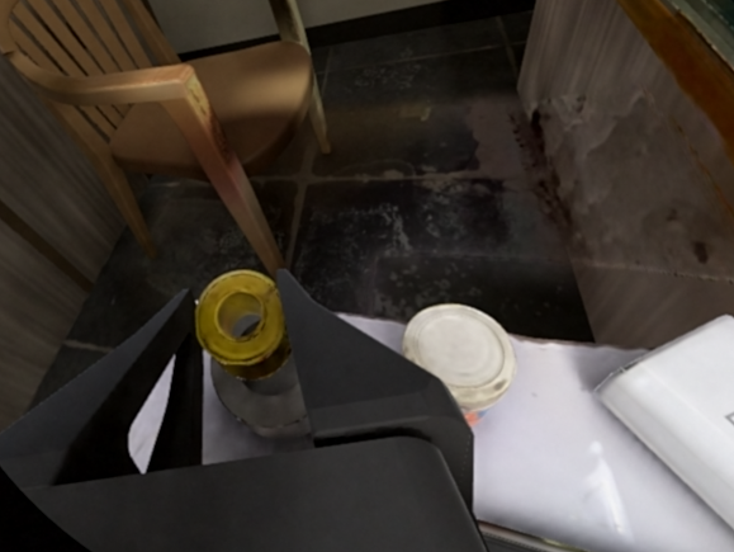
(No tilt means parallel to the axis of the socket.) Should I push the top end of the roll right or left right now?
Left
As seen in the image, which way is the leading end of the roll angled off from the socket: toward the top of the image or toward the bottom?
top
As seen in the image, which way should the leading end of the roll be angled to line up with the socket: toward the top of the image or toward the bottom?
bottom
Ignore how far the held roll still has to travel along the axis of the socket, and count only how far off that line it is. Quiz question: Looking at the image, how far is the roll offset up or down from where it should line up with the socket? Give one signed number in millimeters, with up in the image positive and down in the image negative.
-2.8 mm
